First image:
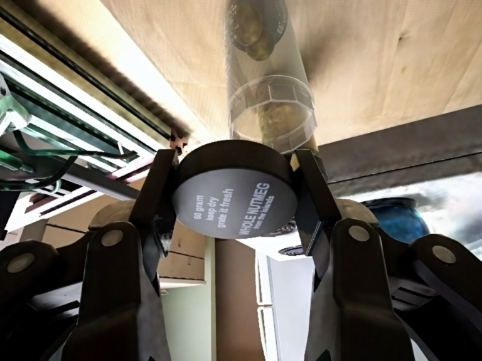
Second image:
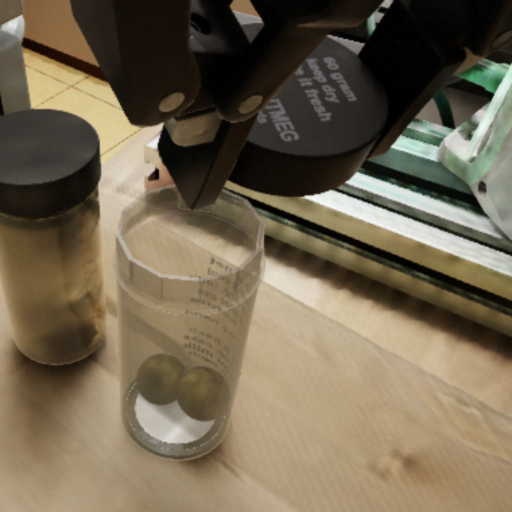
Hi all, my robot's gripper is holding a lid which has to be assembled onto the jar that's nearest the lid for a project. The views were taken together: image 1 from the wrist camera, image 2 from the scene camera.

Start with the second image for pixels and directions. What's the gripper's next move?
Swing the lid's back end 10 degrees left and 9 degrees farther from the camera, pivoting on its leading end. Move the lid 19 mm left and 9 mm closer to the camera. Then guide it straight on.

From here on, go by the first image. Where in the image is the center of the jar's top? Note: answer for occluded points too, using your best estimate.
(272, 132)

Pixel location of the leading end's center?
(235, 184)

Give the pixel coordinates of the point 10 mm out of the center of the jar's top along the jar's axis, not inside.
(275, 148)

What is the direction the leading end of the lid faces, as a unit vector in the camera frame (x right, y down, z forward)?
[-0.01, -0.76, 0.65]

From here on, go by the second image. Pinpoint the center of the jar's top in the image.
(189, 228)

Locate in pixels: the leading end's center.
(271, 125)

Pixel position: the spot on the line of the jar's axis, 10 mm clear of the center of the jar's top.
(191, 202)

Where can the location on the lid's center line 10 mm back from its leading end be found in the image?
(283, 95)

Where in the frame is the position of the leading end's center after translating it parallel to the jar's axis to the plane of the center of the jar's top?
(256, 214)

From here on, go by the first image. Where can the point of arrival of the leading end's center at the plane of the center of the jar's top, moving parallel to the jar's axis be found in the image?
(232, 129)

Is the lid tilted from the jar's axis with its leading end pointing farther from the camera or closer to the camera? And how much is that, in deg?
13 degrees farther

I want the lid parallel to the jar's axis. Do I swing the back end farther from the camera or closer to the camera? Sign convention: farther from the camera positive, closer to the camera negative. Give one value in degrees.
13
